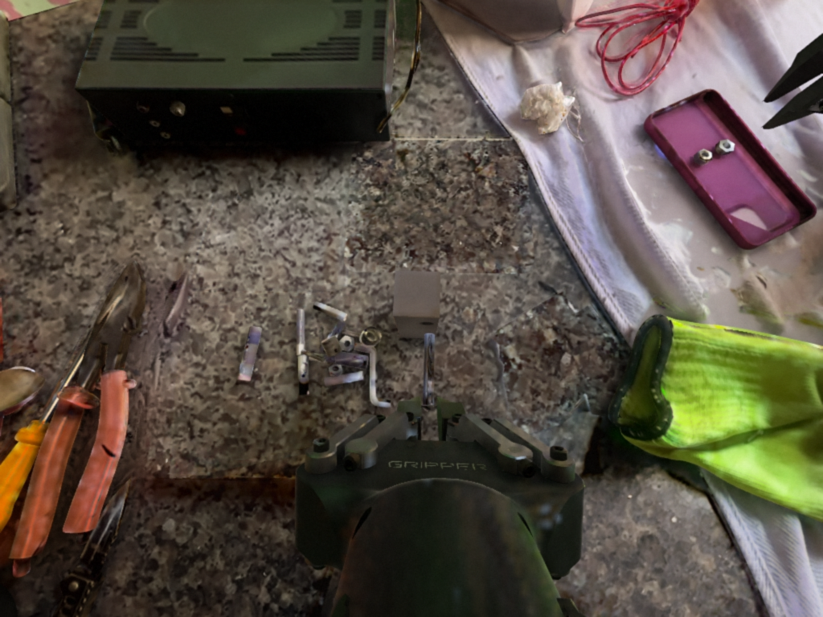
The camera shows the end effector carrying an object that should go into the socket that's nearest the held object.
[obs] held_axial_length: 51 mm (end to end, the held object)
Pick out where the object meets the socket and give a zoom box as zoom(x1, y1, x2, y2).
zoom(380, 300, 480, 400)
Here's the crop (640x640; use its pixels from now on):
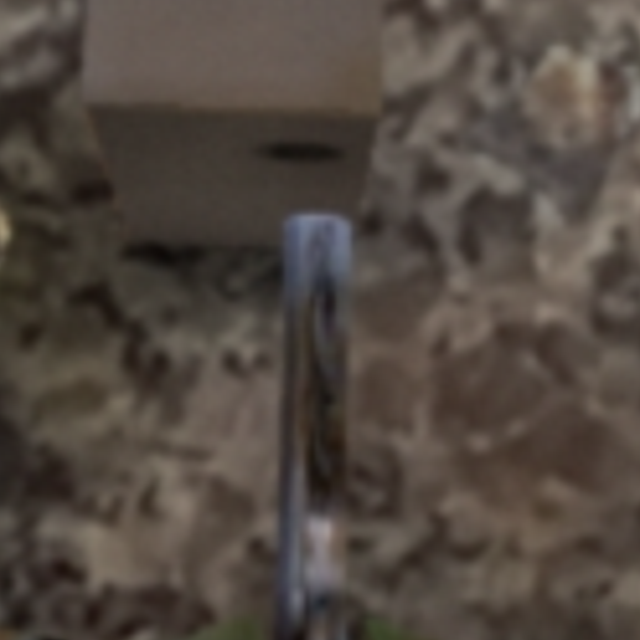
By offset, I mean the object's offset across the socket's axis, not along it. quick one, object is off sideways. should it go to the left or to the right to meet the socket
to the left
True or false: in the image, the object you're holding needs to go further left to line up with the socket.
True
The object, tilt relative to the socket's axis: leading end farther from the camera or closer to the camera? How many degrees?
0°
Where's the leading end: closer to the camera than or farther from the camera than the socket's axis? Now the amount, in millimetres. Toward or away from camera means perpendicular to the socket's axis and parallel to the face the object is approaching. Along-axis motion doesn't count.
Unclear from this view: probably between 12.0 mm closer and 1.0 mm closer. A closer look or another angle would help.
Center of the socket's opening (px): (299, 152)
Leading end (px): (318, 220)
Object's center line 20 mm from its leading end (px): (314, 407)
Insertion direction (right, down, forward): [0.04, -0.96, 0.27]
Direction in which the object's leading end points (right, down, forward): [0.03, -0.97, 0.26]
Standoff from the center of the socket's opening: 7.9 mm
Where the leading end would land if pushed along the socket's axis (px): (319, 148)
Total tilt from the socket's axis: 0°
